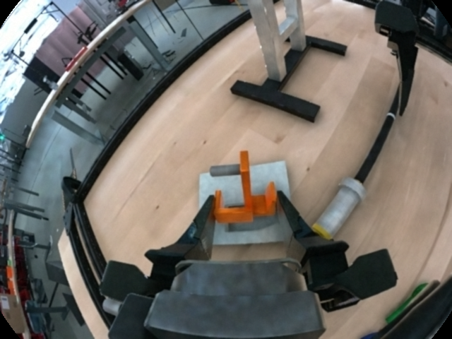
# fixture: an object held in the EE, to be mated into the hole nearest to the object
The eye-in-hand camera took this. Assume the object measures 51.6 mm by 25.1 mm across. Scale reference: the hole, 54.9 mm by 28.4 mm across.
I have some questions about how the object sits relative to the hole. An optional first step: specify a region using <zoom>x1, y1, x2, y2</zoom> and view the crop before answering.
<zoom>200, 130, 320, 250</zoom>
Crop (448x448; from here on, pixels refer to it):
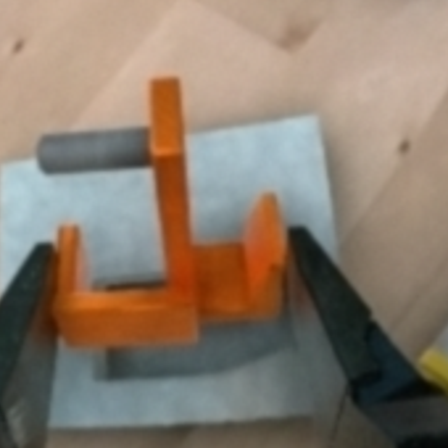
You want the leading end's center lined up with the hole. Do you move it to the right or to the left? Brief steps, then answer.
Leading end at (171, 299), hole at (192, 321)
Gap along the axis ≈ 10.3 mm
Pushed straight in, it lands at (180, 305)
Its miss has a component of 11.3 px to the left
Scale that way ≈ 3.78 px/mm
Offset = 11.3 / 3.78 = 3.0 mm
Answer: right
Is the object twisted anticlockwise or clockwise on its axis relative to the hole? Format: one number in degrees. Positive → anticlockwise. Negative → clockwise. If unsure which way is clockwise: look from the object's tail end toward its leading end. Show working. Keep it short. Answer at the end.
Across its leading end, its midline runs from (68, 304) to (275, 291)
Matched to the hole, that would run from (68, 301) to (276, 295)
So it's rolled about 2° anticlockwise
Answer: +2
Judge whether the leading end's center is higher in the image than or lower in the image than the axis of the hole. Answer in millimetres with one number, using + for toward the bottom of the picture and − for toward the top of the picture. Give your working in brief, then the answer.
Leading end at (171, 299), hole at (192, 321)
Gap along the axis ≈ 10.3 mm
Pushed straight in, it lands at (180, 305)
Its miss has a component of 17.3 px toward the top of the picture
Scale that way ≈ 3.8 px/mm
Offset = 17.3 / 3.8 = 4.6 mm
Answer: -4.6
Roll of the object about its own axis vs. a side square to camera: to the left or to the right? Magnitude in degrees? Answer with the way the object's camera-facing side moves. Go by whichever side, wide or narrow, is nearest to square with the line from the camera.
4° left
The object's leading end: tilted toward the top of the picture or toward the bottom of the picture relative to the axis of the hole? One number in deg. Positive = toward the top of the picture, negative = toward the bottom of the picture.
-22
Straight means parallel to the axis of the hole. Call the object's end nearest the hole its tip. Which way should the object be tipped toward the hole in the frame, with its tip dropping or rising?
rising
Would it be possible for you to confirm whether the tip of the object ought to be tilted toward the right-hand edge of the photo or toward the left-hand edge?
It ought to be tilted toward the right-hand edge.
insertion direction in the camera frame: [0.34, 0.35, 0.87]
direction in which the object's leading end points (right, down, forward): [0.14, 0.69, 0.71]
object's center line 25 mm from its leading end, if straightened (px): (143, 282)
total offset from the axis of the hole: 5.4 mm
